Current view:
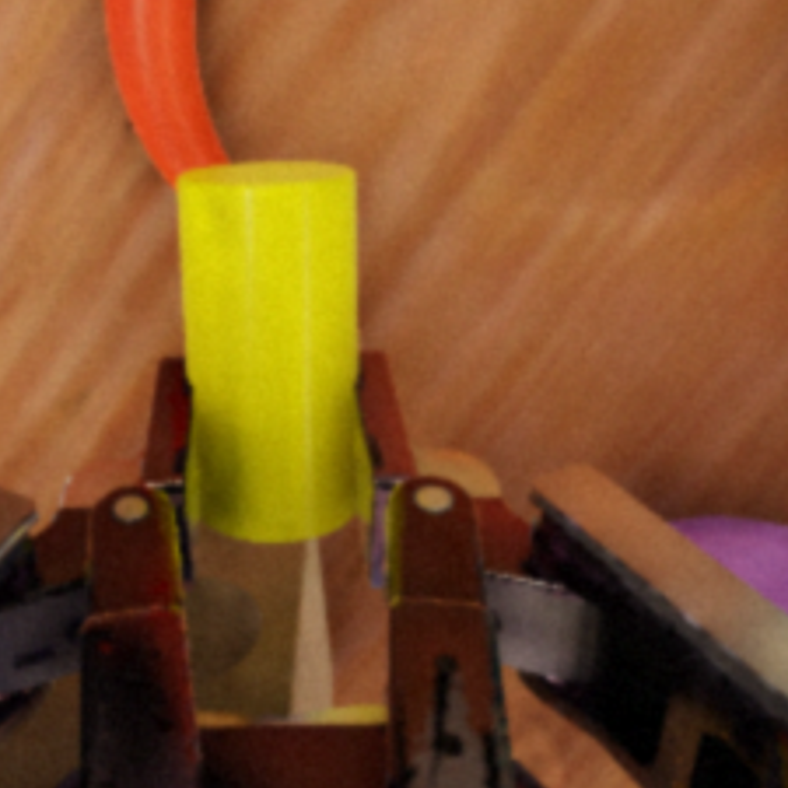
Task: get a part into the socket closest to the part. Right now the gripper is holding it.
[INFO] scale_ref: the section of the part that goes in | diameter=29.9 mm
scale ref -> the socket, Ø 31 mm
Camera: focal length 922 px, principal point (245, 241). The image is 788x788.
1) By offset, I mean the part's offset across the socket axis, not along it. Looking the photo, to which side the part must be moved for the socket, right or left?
Left
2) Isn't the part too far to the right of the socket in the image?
Yes
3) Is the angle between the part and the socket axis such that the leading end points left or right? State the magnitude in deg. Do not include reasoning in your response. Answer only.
5° left
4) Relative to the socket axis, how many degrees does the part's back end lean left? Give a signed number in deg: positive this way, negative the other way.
-5
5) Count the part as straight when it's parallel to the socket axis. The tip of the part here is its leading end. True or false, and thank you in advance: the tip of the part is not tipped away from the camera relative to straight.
True
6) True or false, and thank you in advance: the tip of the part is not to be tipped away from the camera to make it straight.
False
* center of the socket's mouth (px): (178, 628)
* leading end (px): (276, 501)
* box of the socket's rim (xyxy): [93, 576, 261, 691]
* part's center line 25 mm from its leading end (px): (272, 368)
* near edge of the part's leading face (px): (289, 543)
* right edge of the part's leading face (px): (358, 494)
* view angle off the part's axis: 63°
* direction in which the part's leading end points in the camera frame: [0.04, 0.98, 0.20]
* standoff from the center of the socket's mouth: 21.9 mm
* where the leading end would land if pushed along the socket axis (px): (290, 605)
